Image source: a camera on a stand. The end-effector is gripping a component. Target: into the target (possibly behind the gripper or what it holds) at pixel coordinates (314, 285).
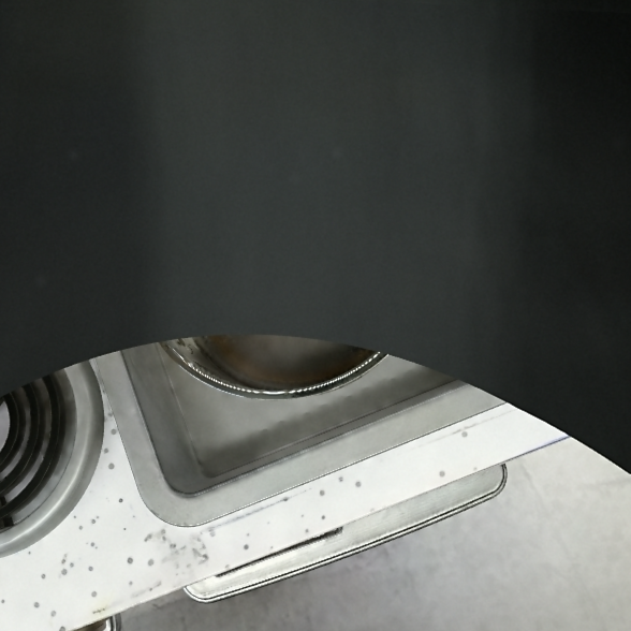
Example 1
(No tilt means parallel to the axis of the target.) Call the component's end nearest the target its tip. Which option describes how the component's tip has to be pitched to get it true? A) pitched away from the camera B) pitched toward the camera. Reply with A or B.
B
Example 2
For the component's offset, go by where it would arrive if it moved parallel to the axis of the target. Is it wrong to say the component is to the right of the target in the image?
Yes
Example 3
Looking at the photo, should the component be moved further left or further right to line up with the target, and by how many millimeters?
Further right, 10 mm
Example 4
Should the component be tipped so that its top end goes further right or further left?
right
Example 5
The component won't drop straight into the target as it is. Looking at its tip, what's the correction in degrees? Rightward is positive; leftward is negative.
-9°
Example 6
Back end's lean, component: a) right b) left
b
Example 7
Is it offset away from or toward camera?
Toward
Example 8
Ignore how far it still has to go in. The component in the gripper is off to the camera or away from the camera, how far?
To the camera, 7 mm.
